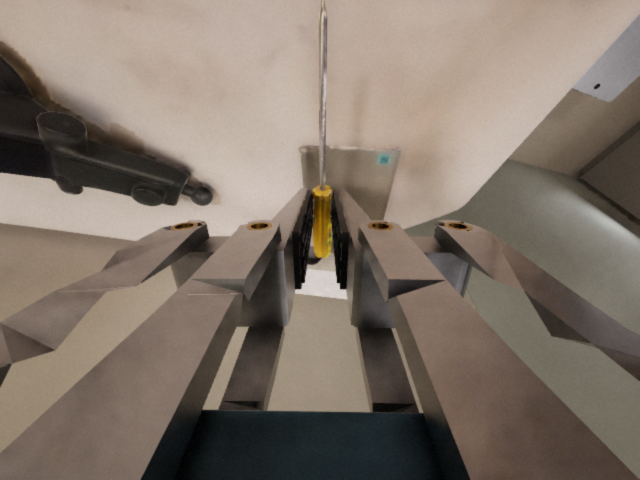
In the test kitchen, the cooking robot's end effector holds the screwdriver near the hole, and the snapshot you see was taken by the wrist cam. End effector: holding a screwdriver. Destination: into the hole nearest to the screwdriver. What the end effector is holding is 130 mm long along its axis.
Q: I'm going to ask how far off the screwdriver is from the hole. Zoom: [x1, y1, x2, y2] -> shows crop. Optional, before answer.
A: [290, 210, 390, 310]
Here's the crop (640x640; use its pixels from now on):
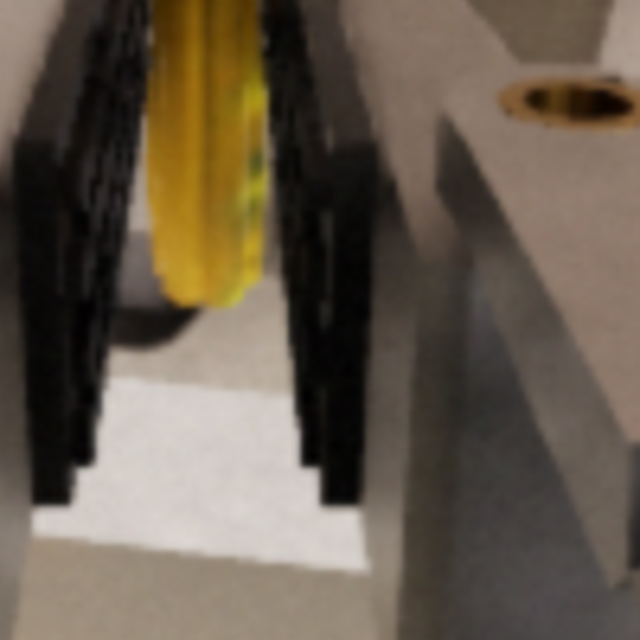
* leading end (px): [208, 276]
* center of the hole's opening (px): [130, 286]
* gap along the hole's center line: 3.8 mm
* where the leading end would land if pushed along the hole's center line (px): [208, 296]
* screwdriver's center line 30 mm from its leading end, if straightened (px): [208, 89]
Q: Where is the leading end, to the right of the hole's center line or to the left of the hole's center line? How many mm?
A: right, 9.2 mm
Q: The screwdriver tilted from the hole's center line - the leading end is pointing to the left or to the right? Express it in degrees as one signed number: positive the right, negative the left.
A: 0
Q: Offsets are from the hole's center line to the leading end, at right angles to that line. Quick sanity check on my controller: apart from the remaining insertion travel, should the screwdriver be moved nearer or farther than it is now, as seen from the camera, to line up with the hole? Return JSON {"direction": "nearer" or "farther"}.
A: {"direction": "farther"}
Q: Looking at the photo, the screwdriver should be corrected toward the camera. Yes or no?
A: No
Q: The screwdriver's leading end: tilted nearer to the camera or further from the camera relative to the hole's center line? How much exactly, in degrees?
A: further, 1 deg
